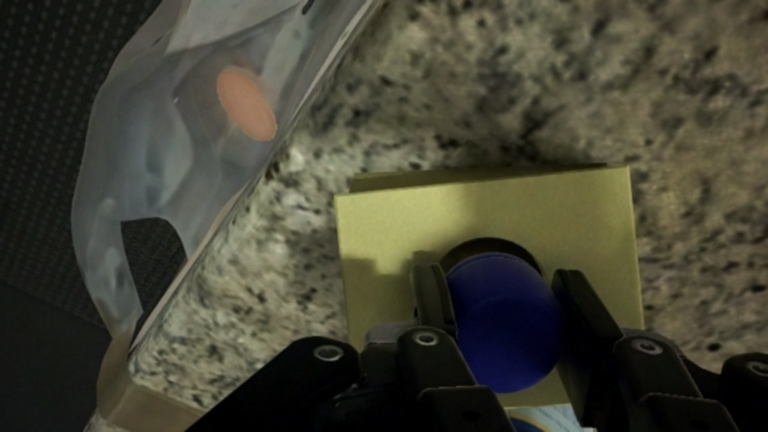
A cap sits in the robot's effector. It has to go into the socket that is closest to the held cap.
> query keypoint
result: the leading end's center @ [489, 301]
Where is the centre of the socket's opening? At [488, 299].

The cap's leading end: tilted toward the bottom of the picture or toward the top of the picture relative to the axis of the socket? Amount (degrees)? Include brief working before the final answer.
Leading end at [489, 301]
20 mm back along its center line: [503, 338]
If it were straight, that would be at [493, 313]
The difference has a component of 24.7 px toward the bottom of the picture
At about 4.17 px/mm, that's 24.7 / 4.17 = 5.9 mm
Its rear end leans asin(5.9 / 20) = 17° that way, so its leading end points toward the top of the picture
So: up, 17°
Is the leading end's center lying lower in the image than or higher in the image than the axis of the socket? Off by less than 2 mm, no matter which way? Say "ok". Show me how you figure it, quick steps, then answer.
Leading end at [489, 301], socket at [488, 299]
Gap along the axis ≈ 5.0 mm
Pushed straight in, it lands at [488, 298]
Its miss has a component of 0.6 px toward the top of the picture
Scale that way ≈ 3.6 px/mm
Offset = 0.6 / 3.6 = 0.2 mm
So: ok
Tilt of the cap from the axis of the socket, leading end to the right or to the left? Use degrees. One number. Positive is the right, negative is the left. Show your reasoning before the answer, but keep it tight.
Leading end at [489, 301]
20 mm back along its center line: [503, 338]
If it were straight, that would be at [493, 313]
The difference has a component of 10.8 px to the right
At about 4.24 px/mm, that's 10.8 / 4.24 = 2.5 mm
Its rear end leans asin(2.5 / 20) = 7° that way, so its leading end points to the left
So: -7
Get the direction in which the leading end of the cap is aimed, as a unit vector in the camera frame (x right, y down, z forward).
[-0.02, -0.31, 0.95]
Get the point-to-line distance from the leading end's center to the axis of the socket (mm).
0.2 mm
